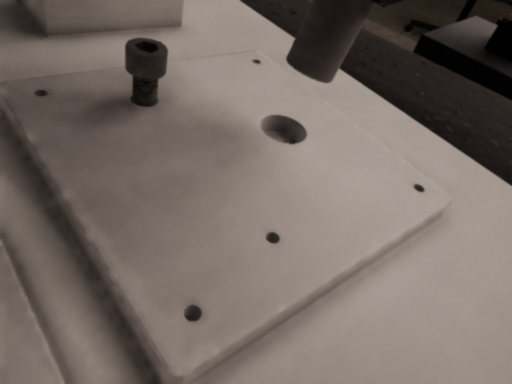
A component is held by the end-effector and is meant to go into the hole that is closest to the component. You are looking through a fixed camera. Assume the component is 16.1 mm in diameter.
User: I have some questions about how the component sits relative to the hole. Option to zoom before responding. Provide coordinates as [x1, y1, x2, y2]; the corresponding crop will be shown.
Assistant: [170, 0, 430, 260]
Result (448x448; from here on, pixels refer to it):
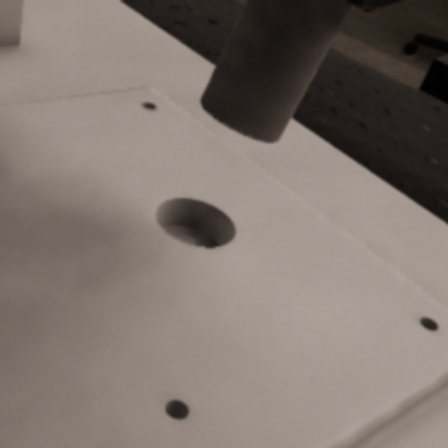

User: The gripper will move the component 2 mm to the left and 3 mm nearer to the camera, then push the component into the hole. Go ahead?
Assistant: No. That move goes the wrong way. Swing the component's top 8.4 degrees to the left and 10.8 degrees nearer to the camera, pivoting on its leading end. Shift the component 2 mm to the left and 3 mm further from the camera. Then guide it straight in.
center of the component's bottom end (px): [238, 122]
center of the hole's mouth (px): [195, 221]
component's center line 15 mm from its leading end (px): [279, 41]
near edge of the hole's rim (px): [188, 243]
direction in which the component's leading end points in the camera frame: [-0.40, 0.77, 0.51]
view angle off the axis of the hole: 58.3 degrees
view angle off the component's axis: 77.7 degrees
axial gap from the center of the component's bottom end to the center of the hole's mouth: 24 mm
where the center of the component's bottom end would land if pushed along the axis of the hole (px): [202, 231]
